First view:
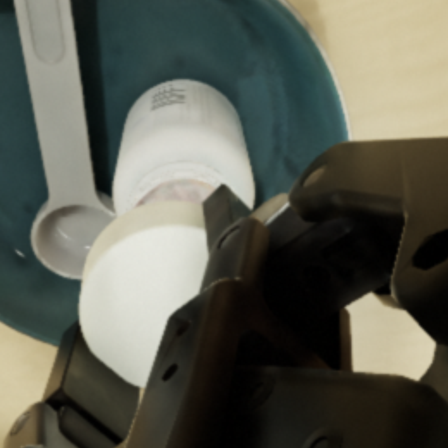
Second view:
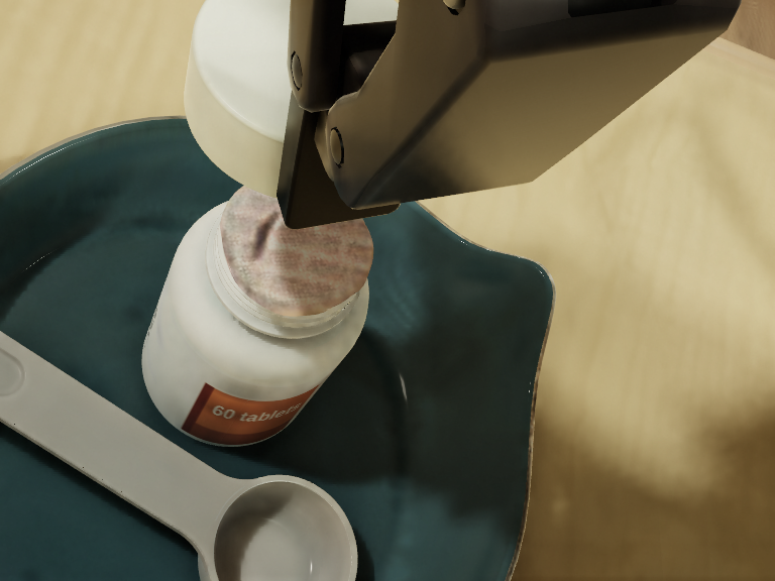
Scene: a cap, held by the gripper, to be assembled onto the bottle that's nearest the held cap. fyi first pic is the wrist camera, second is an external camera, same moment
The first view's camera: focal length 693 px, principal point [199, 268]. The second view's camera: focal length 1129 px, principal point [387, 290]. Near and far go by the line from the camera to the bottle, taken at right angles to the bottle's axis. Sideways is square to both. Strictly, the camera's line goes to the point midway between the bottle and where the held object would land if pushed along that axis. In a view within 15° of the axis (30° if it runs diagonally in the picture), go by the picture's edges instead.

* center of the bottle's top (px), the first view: [184, 232]
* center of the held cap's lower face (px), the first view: [171, 282]
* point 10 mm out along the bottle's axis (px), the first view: [184, 247]
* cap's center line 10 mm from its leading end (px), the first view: [172, 300]
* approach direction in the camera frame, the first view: [-0.03, -0.52, 0.85]
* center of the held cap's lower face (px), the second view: [300, 108]
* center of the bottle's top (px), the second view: [299, 242]
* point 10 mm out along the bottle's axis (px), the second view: [310, 222]
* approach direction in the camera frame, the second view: [-0.31, 0.40, 0.86]
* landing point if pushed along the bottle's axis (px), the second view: [246, 224]
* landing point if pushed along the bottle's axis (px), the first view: [172, 198]

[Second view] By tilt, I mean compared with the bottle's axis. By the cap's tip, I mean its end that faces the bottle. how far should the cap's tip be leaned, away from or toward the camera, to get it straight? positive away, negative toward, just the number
+4°

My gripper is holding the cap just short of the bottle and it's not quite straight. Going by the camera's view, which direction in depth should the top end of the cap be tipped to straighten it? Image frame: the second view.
Toward the camera
